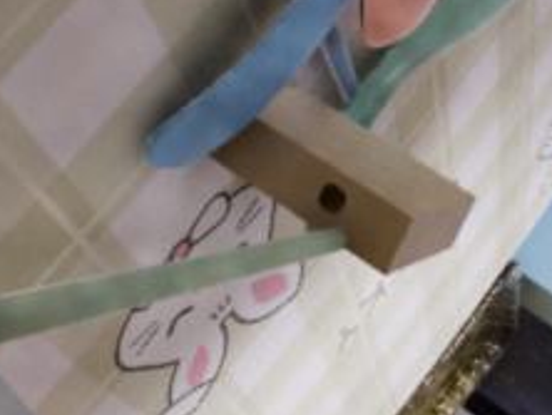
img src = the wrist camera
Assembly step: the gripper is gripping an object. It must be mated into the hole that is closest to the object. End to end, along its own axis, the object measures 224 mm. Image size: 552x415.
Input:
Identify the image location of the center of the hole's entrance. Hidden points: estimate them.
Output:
(332, 198)
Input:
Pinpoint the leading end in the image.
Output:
(338, 238)
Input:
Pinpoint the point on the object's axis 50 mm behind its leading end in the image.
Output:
(191, 274)
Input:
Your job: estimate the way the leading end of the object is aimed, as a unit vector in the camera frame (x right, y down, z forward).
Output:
[0.70, -0.12, 0.71]
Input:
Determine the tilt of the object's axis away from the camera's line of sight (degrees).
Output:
34 degrees
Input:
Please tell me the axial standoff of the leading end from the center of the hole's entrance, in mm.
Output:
2.3 mm
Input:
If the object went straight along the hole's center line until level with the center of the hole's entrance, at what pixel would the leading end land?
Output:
(343, 237)
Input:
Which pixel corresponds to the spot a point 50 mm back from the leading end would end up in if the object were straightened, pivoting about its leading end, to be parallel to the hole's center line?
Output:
(205, 280)
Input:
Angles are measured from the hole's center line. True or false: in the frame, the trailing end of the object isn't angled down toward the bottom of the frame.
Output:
True
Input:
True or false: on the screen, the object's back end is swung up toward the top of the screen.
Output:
True
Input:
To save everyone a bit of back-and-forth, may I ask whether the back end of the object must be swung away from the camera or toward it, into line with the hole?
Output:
Toward
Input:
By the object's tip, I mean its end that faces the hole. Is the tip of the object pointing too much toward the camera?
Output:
Yes
